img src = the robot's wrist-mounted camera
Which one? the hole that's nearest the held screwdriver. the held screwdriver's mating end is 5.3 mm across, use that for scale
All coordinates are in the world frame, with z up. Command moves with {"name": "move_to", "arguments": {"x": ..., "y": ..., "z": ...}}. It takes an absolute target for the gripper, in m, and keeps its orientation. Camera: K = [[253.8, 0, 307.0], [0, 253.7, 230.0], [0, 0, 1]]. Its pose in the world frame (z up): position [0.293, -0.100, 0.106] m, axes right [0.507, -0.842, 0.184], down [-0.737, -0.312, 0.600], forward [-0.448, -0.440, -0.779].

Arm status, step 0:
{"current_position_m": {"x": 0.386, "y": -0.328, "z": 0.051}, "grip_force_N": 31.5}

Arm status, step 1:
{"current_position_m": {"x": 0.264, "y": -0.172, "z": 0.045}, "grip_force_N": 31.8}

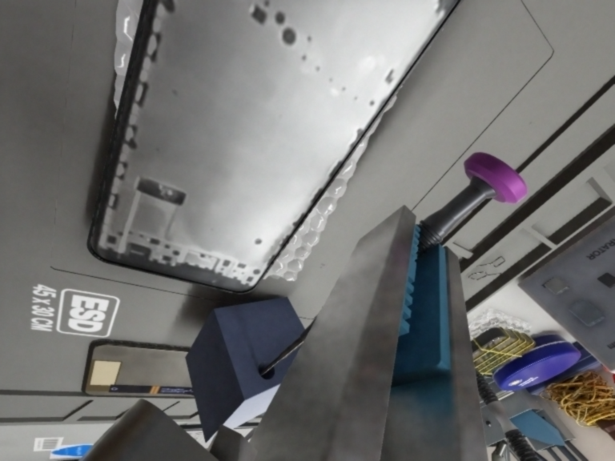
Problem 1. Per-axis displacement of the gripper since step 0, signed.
{"x": -0.122, "y": 0.156, "z": -0.006}
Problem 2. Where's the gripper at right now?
{"x": 0.264, "y": -0.172, "z": 0.045}
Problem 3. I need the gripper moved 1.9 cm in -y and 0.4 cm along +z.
{"name": "move_to", "arguments": {"x": 0.264, "y": -0.191, "z": 0.049}}
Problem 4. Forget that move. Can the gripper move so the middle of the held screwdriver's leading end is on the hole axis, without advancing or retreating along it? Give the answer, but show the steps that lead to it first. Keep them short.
Now at {"x": 0.264, "y": -0.172, "z": 0.045}
Move by {"x": 0.000, "y": -0.003, "z": -0.002}
x: 0.264 + 0.000 = 0.264
y: -0.172 - 0.003 = -0.175
z: 0.045 - 0.002 = 0.043
Answer: {"name": "move_to", "arguments": {"x": 0.264, "y": -0.175, "z": 0.043}}
